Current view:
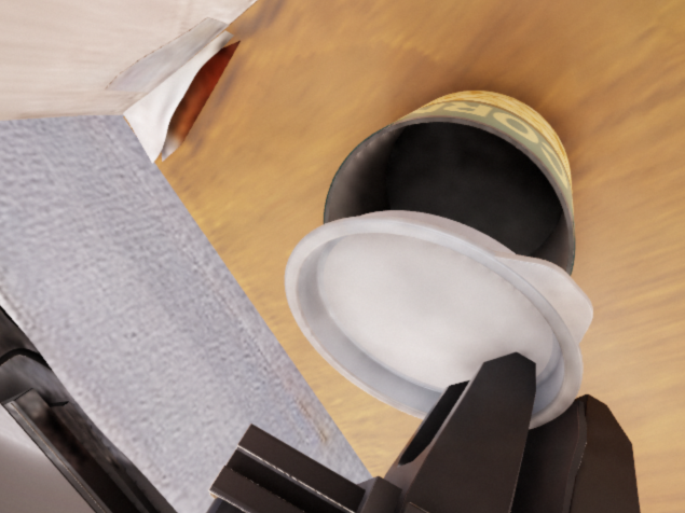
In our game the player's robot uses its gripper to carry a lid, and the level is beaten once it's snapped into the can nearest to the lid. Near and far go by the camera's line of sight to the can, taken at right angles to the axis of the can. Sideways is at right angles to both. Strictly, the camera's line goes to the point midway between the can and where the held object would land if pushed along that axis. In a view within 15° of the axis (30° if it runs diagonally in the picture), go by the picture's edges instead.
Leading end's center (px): [431, 314]
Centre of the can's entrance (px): [440, 245]
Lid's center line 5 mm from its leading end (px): [424, 330]
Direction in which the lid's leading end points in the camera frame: [0.38, -0.63, 0.67]
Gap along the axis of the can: 17.6 mm
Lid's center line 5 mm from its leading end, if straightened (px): [426, 326]
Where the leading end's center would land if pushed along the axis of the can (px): [447, 279]
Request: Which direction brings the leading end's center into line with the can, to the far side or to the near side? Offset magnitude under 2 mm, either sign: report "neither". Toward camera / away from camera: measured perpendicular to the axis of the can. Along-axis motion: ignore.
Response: Near side
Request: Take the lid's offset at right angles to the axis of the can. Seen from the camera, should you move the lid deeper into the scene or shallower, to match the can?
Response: Shallower
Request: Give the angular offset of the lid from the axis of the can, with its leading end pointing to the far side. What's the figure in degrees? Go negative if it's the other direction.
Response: -19
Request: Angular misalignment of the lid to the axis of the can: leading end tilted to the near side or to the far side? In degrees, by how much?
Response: Near side, 19°
